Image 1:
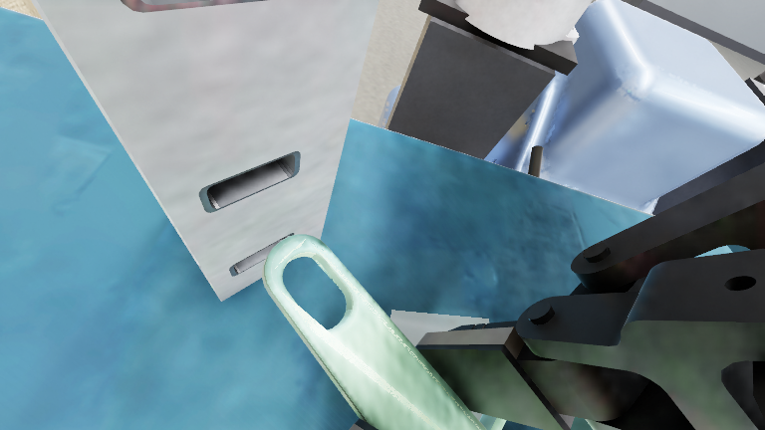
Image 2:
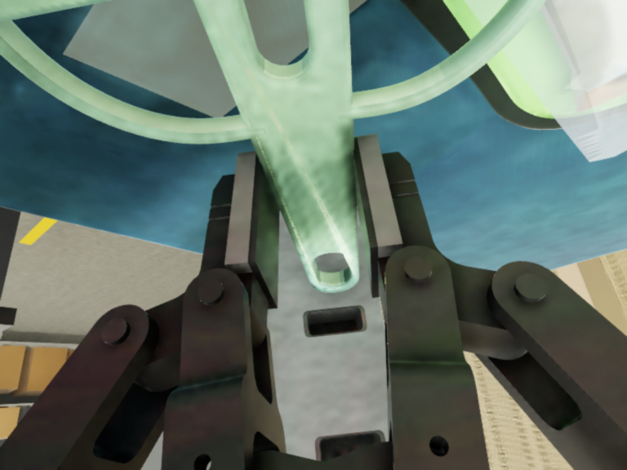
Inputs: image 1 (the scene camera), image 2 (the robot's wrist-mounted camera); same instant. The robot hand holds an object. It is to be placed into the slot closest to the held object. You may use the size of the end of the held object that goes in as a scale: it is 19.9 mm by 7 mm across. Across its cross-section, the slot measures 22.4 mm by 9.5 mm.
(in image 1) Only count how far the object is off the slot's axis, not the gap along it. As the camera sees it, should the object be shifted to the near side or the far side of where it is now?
the near side
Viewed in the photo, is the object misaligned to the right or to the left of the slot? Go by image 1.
Left
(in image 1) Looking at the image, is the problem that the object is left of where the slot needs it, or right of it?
It's left of it.
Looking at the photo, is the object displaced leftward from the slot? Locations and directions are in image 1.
Yes
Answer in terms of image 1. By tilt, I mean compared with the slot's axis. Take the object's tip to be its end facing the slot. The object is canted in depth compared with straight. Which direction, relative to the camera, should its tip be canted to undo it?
Away from the camera
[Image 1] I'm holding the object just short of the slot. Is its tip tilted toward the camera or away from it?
Toward the camera.
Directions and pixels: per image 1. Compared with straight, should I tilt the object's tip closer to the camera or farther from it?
Farther from the camera.
